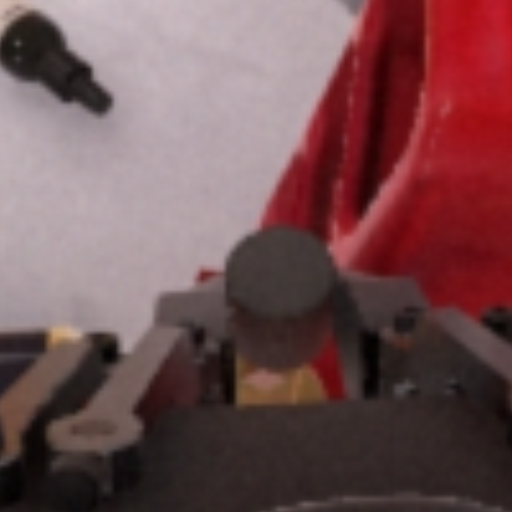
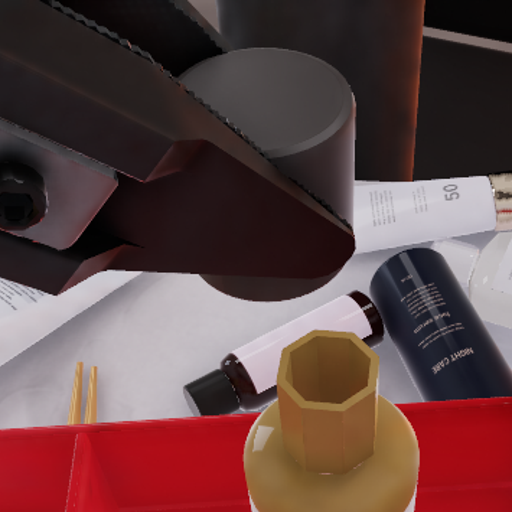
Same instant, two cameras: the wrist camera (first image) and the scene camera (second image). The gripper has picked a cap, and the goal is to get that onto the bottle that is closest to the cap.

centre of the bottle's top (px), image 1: (264, 362)
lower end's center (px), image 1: (279, 327)
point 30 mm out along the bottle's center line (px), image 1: (267, 302)
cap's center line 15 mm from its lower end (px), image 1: (280, 291)
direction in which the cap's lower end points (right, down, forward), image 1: [0.06, 0.67, 0.74]
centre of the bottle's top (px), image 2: (327, 368)
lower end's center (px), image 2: (270, 245)
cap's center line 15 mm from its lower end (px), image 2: (263, 154)
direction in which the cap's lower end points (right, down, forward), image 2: [0.01, 0.64, 0.77]
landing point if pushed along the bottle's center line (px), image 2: (285, 389)
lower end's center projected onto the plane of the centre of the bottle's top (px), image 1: (275, 391)

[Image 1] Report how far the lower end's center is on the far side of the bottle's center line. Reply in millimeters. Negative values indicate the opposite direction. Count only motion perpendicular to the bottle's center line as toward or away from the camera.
-7

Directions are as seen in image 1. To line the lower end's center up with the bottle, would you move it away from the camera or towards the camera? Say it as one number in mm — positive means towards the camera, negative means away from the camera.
-7

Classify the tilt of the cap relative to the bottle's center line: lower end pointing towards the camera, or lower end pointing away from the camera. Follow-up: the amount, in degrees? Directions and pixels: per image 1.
1 deg towards

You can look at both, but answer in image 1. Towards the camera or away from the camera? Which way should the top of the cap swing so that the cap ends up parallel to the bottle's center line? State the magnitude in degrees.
1 deg towards
